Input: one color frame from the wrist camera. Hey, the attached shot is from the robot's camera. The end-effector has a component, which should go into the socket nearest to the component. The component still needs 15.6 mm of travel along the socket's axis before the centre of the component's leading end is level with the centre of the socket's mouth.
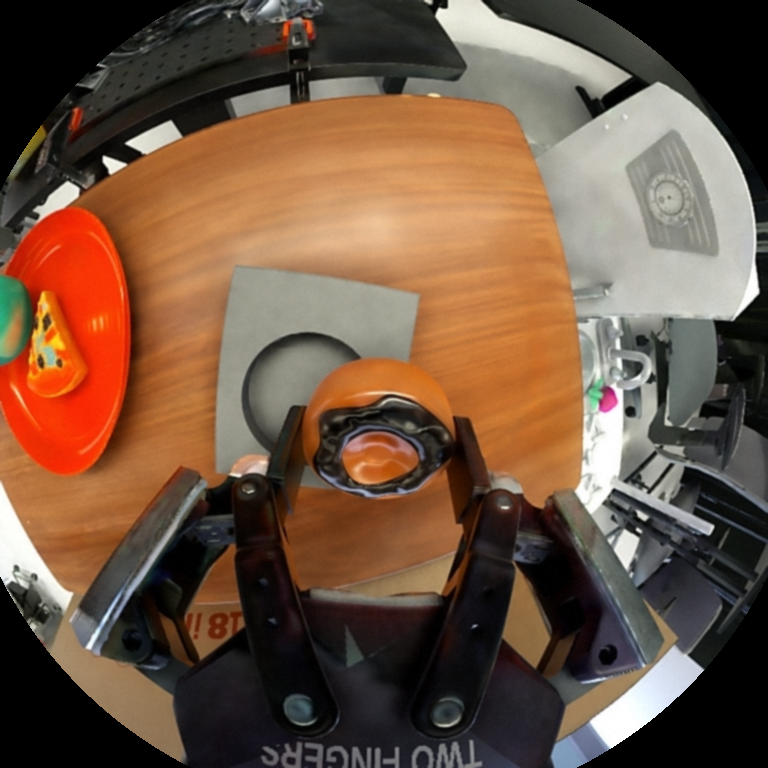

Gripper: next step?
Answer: Swing the component's back end 10.6° to the right and 22.4° toward the top of the picture, pivoting on its leading end. Move the component 30.9 mm to the left and 3.9 mm toward the top of the picture. Then push it straight in.

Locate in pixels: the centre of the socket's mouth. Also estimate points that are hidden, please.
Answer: (308, 402)

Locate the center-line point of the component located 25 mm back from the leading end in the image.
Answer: (377, 458)

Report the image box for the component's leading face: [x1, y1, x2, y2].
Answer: [312, 355, 446, 462]

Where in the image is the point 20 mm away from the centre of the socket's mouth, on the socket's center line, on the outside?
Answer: (305, 413)

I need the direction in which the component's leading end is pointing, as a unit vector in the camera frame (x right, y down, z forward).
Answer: [0.01, -0.53, 0.85]

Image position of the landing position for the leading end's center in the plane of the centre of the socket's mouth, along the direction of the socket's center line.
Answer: (373, 407)

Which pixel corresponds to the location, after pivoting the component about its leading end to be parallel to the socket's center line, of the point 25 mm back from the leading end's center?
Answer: (391, 435)

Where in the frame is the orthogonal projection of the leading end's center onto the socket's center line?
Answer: (305, 410)

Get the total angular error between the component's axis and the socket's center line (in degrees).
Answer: 25.0°
